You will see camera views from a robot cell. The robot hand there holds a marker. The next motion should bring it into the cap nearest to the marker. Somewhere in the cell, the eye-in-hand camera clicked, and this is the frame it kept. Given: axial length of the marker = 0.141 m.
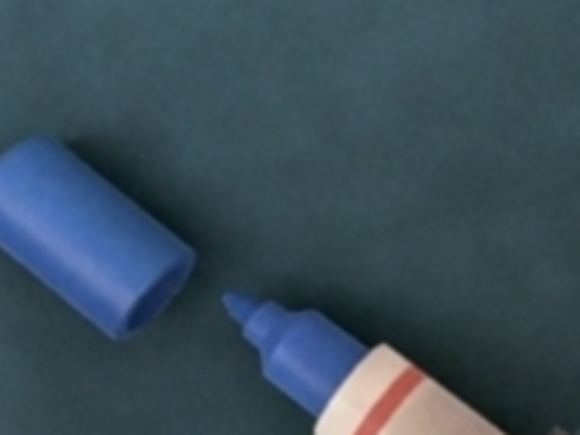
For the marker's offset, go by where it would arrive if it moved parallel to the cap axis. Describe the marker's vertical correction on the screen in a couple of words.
Move it down

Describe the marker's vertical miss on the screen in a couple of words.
Too far up

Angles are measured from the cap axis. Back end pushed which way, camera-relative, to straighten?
Away from the camera.
